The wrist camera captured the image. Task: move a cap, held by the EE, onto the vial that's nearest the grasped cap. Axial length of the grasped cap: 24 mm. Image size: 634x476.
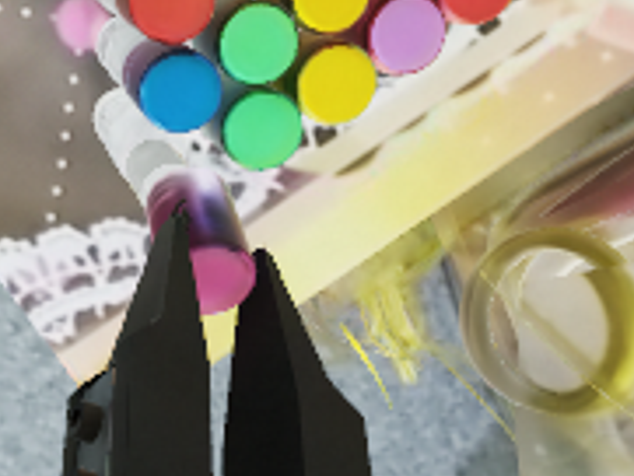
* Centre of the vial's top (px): (172,193)
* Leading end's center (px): (188,202)
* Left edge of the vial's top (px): (140,194)
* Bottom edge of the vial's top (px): (171,223)
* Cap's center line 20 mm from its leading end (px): (206,269)
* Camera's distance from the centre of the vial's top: 18.3 cm
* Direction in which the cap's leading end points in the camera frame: [-0.08, -0.55, 0.83]
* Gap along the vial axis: 5 mm
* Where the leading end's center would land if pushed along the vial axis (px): (182,195)
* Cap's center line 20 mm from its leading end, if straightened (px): (212,235)
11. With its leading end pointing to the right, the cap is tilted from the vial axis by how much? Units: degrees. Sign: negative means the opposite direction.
+2.0
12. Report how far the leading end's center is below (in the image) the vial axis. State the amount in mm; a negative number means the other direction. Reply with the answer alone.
0
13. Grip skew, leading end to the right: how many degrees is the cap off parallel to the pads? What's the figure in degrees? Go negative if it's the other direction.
-1.8
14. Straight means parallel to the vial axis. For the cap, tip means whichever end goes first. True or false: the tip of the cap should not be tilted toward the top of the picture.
True
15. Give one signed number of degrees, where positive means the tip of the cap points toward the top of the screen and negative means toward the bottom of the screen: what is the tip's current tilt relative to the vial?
19.1
